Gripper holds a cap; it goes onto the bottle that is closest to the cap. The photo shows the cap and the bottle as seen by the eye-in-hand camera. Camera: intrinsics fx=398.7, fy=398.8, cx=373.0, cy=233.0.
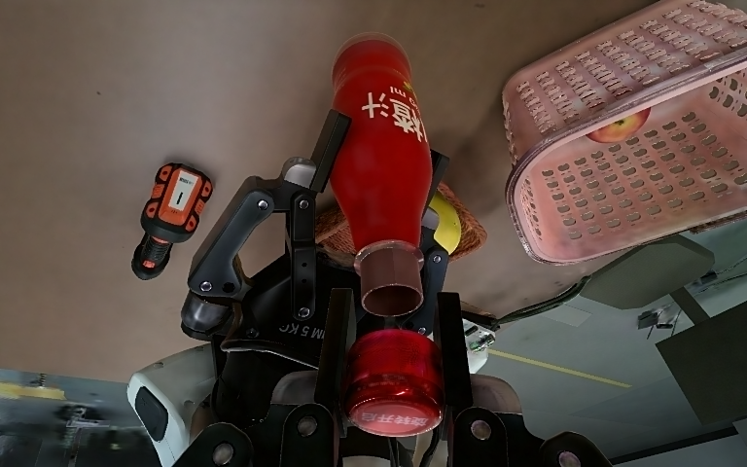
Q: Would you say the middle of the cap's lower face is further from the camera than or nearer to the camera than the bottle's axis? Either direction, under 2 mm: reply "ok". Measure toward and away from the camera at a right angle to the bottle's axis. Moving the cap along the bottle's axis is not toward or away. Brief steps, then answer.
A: Leading end at (394, 355), bottle at (392, 301)
Gap along the axis ≈ 27.8 mm
Pushed straight on, it lands at (387, 279)
Its miss has a component of 22.2 px nearer to the camera
Scale that way ≈ 1.48 px/mm
Offset = 22.2 / 1.48 = 15.0 mm
=> nearer

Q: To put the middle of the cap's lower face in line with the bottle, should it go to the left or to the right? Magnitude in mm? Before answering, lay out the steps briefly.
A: Leading end at (394, 355), bottle at (392, 301)
Gap along the axis ≈ 27.8 mm
Pushed straight on, it lands at (387, 279)
Its miss has a component of 3.0 px to the left
Scale that way ≈ 2.75 px/mm
Offset = 3.0 / 2.75 = 1.1 mm
=> 1.1 mm right

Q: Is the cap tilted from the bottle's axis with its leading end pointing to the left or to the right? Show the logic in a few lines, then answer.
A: Leading end at (394, 355)
10 mm back along its center line: (394, 386)
If it were straight, that would be at (397, 388)
The difference has a component of 2.8 px to the left
At about 3.48 px/mm, that's 2.8 / 3.48 = 0.8 mm
Its rear end leans asin(0.8 / 10) = 5° that way, so its leading end points to the right
=> right

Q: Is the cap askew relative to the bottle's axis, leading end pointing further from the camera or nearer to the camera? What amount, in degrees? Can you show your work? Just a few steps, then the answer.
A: If it were straight, the cap would be seen about 67° from end-on
It's seen about 59° from end-on
Its rear end leans 67 - 59 = 8° nearer to the camera, so its leading end points further from the camera
=> 8 deg further

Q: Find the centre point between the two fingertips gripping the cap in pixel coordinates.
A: (394, 312)

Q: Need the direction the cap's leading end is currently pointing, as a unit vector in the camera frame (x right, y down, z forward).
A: [0.04, -0.66, 0.75]
